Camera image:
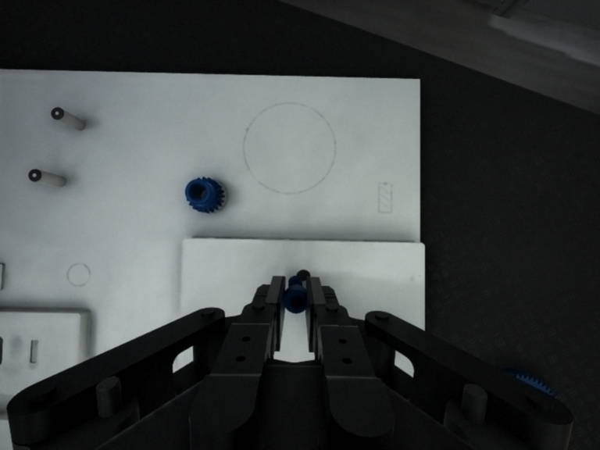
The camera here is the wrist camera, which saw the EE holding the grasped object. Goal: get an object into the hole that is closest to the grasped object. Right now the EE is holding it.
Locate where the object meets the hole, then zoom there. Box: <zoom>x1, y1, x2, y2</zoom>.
<zoom>250, 220, 350, 320</zoom>
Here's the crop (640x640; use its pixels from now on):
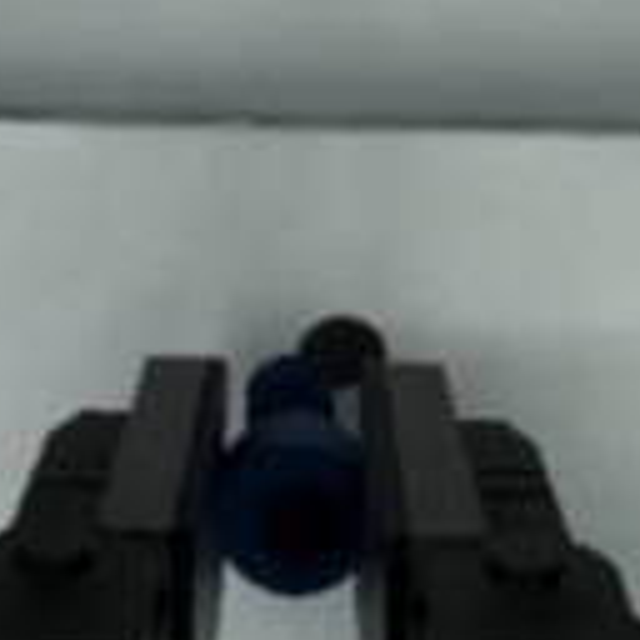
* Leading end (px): (289, 395)
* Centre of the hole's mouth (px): (342, 363)
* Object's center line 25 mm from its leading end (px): (295, 501)
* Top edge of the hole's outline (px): (342, 316)
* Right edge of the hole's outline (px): (389, 363)
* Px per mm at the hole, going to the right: 10.4
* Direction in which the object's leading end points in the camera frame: [-0.04, -0.15, 0.99]

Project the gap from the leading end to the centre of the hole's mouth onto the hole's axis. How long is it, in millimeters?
Hard to tell from nearly end-on: roughly 0 to 14 mm. A look from the side would settle it.
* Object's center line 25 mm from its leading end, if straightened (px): (285, 441)
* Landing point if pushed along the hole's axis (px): (289, 391)
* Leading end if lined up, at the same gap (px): (342, 367)

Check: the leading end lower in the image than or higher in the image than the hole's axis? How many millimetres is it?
Lower, 2.6 mm

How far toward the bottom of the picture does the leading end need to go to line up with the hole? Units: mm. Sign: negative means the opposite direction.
-2.6

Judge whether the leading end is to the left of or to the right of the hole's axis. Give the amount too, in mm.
Left, 5.1 mm

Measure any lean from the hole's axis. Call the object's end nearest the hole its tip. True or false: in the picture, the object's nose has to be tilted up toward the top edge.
False

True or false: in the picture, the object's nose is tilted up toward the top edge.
True

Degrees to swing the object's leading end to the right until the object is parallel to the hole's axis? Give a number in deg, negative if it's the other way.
2

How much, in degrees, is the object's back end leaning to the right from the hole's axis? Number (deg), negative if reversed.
2
